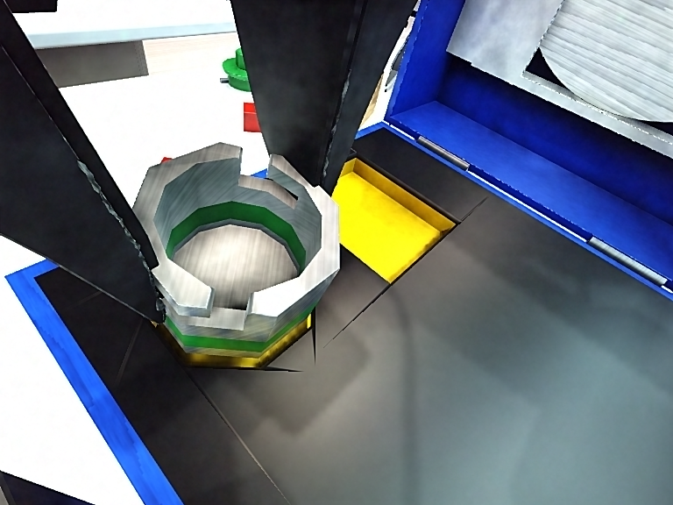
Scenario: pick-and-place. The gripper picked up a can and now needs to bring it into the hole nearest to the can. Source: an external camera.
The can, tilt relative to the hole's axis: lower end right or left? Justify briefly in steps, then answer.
Lower end at [235, 281]
30 mm back along its center line: [245, 217]
If it were straight, that would be at [231, 197]
The difference has a component of 12.8 px right
At about 4.91 px/mm, that's 12.8 / 4.91 = 2.6 mm
Its rear end leans asin(2.6 / 30) = 5° that way, so its lower end points left
So: Left

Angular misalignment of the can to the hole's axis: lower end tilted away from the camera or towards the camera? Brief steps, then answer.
Lower end at [235, 281]
30 mm back along its center line: [245, 217]
If it were straight, that would be at [231, 197]
The difference has a component of 17.8 px towards the camera
At about 3.18 px/mm, that's 17.8 / 3.18 = 5.6 mm
Its rear end leans asin(5.6 / 30) = 11° that way, so its lower end points away from the camera
So: Away
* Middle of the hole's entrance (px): [237, 291]
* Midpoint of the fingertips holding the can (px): [237, 257]
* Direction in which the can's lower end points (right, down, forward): [-0.30, 0.51, 0.81]
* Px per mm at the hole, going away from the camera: 2.8
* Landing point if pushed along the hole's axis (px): [236, 291]
